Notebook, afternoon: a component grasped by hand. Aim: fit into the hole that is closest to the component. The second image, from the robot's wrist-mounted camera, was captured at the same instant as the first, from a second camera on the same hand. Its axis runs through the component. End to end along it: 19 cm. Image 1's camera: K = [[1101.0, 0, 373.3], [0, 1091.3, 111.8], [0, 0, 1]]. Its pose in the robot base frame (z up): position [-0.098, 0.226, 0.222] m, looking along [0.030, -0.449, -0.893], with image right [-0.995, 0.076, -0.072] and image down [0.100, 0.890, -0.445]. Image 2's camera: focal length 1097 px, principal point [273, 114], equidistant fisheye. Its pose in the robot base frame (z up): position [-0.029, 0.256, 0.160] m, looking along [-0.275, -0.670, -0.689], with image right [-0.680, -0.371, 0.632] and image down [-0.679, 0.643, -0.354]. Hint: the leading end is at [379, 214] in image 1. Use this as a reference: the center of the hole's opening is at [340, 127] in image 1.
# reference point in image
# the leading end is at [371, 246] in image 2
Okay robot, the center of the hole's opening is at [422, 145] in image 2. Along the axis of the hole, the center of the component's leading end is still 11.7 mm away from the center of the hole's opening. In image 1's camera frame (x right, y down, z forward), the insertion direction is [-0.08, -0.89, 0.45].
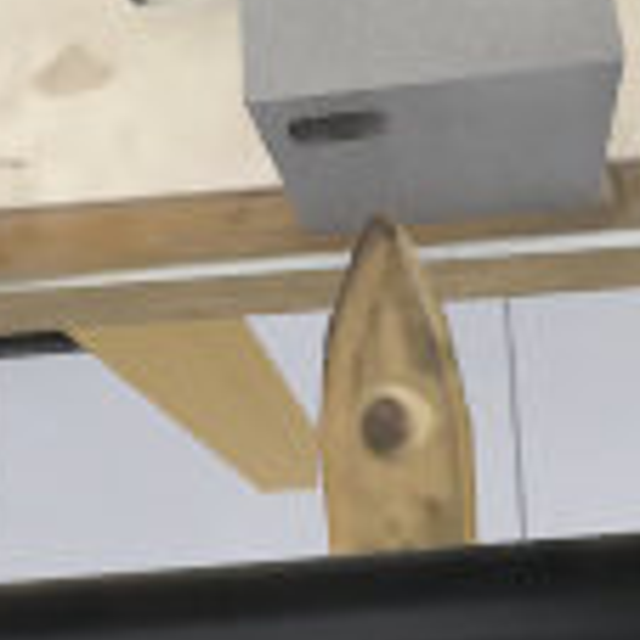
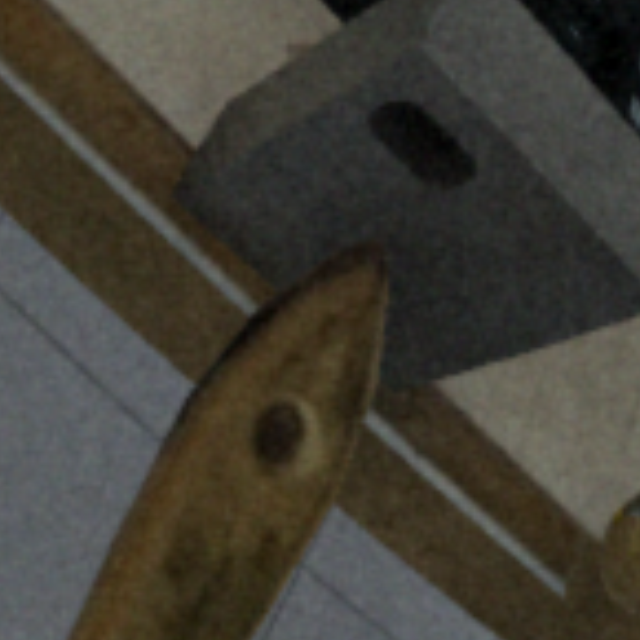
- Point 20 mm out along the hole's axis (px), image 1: [348, 247]
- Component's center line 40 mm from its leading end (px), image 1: [400, 475]
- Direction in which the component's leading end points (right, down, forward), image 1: [-0.07, -0.92, 0.38]
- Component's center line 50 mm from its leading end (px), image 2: [208, 558]
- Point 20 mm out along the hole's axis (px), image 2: [377, 250]
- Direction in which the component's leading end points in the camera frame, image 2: [0.42, -0.66, 0.62]
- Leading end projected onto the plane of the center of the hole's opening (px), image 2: [397, 188]
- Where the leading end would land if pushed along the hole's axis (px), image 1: [374, 148]

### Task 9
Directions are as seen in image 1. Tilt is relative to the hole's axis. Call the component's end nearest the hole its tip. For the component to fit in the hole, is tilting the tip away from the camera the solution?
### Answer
Yes

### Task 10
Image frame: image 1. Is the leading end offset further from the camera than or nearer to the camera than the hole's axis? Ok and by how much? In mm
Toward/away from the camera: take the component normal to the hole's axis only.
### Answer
Further, 8.9 mm

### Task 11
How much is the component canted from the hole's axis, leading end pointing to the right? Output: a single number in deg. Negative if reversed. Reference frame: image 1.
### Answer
0
